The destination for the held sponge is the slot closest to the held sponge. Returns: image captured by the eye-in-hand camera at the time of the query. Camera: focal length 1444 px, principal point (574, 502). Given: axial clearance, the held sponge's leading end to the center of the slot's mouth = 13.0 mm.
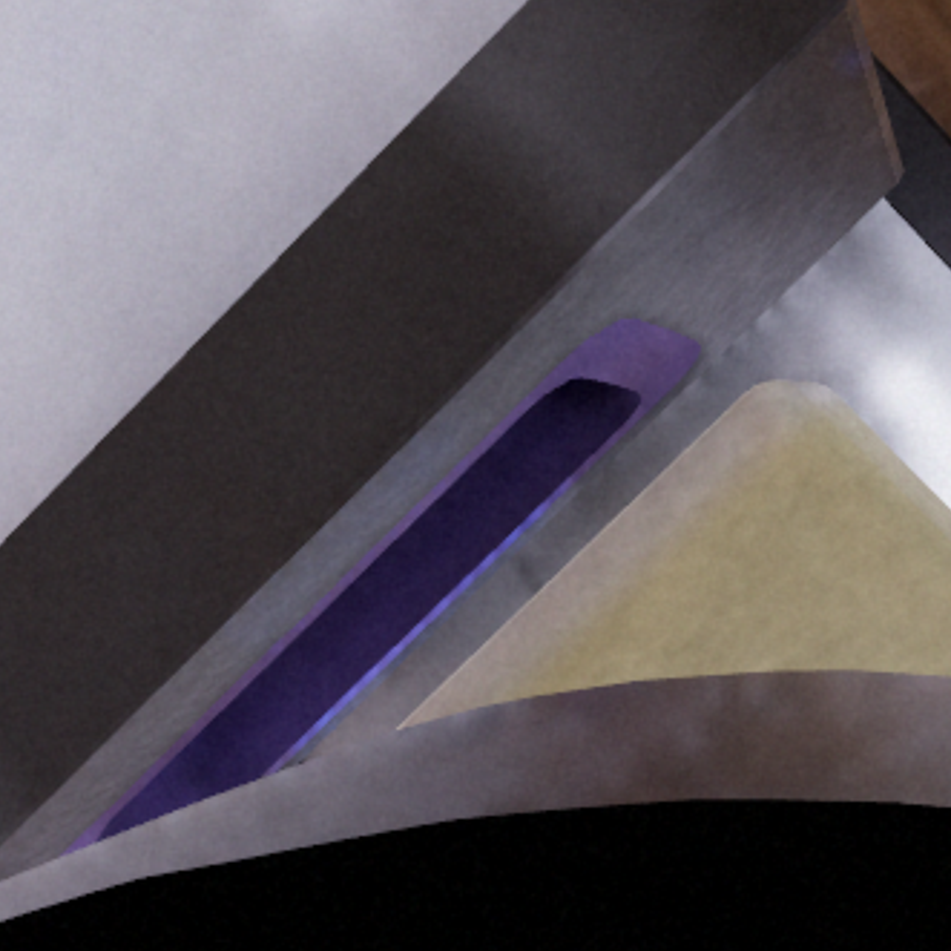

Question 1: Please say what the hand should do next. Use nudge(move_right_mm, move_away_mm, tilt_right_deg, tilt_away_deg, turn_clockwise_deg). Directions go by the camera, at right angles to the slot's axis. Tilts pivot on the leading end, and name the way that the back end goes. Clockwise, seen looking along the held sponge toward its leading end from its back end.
nudge(-17.2, 5.0, -1, -5, 0)
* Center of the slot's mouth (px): (375, 616)
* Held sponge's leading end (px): (552, 591)
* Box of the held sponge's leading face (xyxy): [306, 370, 797, 812]
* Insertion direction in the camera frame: [-0.62, -0.70, 0.34]
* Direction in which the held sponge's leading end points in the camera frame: [-0.65, -0.72, 0.25]
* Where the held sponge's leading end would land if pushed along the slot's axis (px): (481, 508)
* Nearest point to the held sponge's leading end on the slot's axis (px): (441, 700)
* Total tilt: 5°
